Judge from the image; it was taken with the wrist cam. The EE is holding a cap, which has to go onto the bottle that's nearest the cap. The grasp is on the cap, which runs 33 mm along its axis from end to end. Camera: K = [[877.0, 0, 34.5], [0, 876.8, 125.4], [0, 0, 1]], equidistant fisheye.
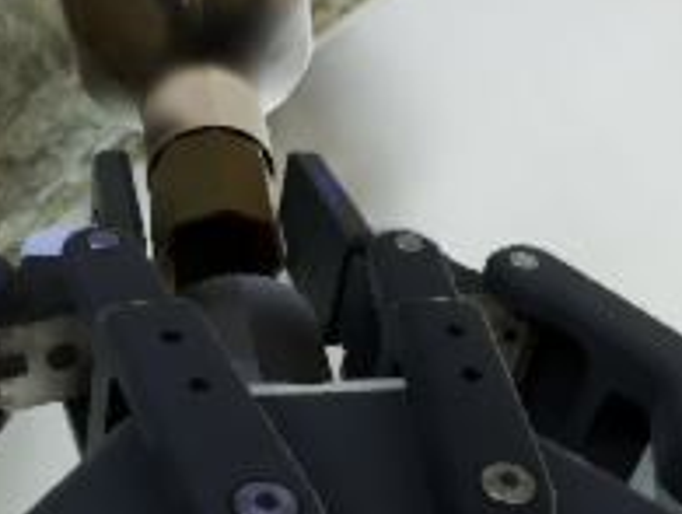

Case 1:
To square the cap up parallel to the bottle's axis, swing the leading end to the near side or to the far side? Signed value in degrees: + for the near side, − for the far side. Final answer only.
1
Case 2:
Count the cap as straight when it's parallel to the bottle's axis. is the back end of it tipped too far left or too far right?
right
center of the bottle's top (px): (220, 262)
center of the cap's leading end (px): (227, 336)
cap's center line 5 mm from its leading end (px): (231, 357)
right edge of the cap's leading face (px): (314, 320)
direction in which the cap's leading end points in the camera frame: [0.02, -0.54, 0.84]
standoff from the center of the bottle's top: 17.0 mm
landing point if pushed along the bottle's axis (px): (220, 269)
